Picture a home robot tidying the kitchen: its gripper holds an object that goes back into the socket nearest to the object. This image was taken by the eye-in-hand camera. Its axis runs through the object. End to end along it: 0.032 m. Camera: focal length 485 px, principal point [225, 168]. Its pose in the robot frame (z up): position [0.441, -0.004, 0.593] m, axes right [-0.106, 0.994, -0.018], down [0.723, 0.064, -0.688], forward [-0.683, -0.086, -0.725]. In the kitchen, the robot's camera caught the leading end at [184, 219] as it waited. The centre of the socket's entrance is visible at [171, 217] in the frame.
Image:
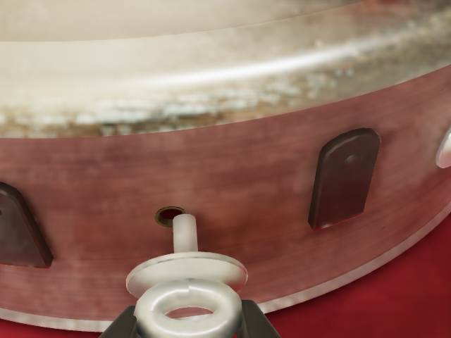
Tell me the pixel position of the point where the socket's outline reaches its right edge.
[184, 216]
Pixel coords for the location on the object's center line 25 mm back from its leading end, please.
[189, 321]
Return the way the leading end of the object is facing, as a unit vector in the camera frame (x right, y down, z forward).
[-0.10, -0.81, 0.58]
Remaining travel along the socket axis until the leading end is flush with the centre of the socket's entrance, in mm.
1 mm
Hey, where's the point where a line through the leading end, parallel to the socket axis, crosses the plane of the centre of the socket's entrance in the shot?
[184, 217]
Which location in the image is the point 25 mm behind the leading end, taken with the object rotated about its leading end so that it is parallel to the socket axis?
[191, 314]
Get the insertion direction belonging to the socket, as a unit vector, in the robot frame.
[-0.98, -0.22, 0.00]
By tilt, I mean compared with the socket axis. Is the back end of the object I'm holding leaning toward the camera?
No.
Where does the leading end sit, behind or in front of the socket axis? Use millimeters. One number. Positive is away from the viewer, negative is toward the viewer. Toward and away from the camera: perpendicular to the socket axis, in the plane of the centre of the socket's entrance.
0
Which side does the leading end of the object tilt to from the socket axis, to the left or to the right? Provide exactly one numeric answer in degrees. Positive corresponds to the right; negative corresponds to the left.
1
